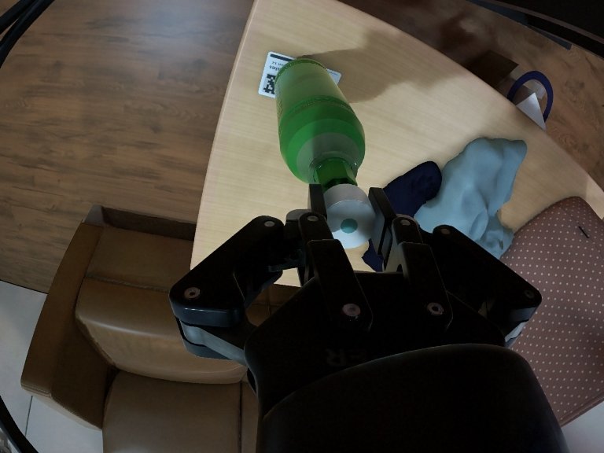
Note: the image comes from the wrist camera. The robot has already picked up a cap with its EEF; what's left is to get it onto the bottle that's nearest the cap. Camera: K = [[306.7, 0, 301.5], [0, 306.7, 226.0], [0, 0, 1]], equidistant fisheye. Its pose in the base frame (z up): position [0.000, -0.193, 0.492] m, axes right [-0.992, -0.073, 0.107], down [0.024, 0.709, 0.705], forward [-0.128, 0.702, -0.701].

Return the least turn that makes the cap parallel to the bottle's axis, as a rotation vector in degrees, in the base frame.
[-13, -6, 0]
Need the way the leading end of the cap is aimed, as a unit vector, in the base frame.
[-0.10, 0.22, -0.97]
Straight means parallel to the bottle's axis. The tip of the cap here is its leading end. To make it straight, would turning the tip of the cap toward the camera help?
Yes
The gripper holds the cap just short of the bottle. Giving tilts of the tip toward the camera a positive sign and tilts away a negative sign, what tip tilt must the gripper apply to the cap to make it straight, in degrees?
+14°
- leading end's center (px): [343, 207]
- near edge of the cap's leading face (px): [336, 184]
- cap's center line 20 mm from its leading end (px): [348, 225]
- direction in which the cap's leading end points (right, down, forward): [-0.02, -0.53, 0.85]
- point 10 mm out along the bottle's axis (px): [341, 202]
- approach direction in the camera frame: [-0.11, -0.70, 0.70]
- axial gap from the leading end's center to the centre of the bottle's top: 13.8 mm
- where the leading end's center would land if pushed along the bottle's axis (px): [339, 192]
